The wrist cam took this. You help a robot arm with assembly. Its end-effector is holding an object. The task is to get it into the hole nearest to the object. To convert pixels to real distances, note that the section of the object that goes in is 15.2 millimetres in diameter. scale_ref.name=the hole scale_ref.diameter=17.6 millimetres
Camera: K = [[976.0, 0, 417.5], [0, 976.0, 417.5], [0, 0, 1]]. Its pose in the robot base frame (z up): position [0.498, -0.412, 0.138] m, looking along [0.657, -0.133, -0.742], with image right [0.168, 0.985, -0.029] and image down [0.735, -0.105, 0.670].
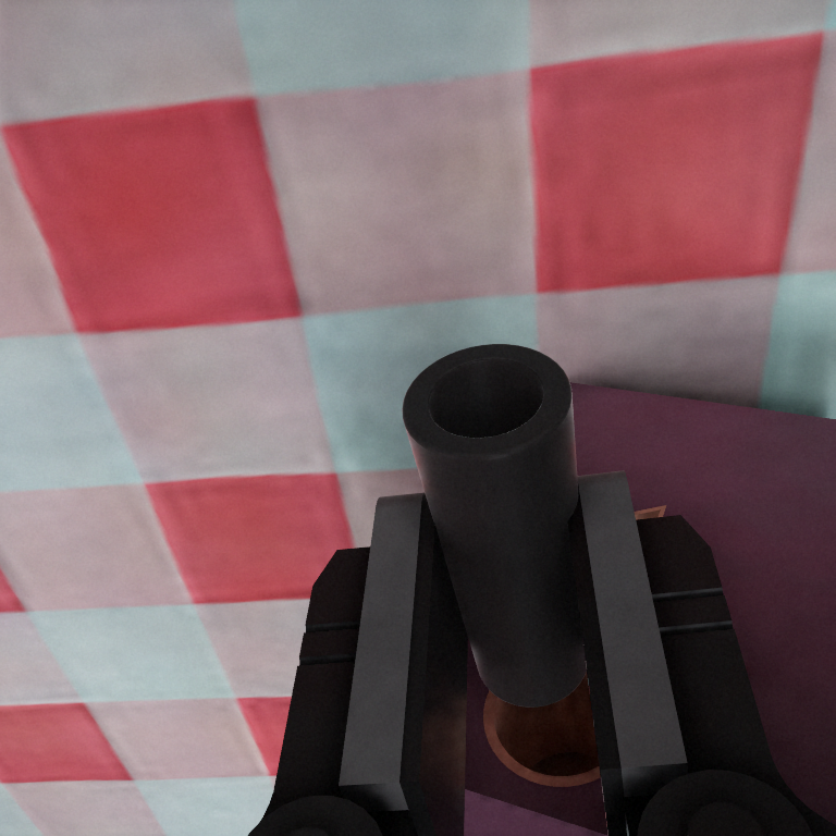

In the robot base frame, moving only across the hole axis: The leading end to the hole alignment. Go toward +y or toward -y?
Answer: +y

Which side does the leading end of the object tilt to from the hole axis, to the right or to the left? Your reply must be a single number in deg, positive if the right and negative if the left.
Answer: 1

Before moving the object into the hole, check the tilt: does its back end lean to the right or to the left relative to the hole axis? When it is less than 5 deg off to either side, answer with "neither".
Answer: neither

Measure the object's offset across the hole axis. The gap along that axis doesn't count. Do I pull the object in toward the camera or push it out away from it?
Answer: Pull it in toward the camera, 0.7 mm.

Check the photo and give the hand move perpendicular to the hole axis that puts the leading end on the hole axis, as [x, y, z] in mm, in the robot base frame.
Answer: [0.0, 2.5, 0.6]

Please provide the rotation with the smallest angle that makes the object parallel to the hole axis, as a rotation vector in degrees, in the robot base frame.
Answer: [0, -1, -1]

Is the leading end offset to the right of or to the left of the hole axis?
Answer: left

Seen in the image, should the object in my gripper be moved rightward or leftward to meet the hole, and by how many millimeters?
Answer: Rightward, 2.4 mm

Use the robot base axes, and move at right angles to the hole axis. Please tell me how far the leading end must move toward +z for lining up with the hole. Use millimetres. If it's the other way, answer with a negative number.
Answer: 0.6

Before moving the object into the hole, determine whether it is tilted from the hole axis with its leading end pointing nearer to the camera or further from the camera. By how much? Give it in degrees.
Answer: 1 deg further

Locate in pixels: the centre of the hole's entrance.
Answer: (559, 713)

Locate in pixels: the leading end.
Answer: (533, 660)

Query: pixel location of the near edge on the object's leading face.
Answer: (539, 710)

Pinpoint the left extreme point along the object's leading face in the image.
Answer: (477, 667)

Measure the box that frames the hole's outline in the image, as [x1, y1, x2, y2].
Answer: [494, 657, 627, 775]

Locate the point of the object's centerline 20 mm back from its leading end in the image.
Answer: (514, 559)

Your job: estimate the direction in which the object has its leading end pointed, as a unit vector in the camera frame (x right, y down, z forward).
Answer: [0.18, 0.73, 0.66]

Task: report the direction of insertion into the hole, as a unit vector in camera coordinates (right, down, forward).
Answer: [0.17, 0.73, 0.66]

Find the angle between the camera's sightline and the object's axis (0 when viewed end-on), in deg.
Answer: 33

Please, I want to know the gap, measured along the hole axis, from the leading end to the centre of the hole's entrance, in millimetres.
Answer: 11.7

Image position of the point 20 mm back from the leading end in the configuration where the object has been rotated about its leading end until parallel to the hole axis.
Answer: (516, 558)

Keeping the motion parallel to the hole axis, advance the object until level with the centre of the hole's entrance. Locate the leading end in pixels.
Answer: (540, 710)
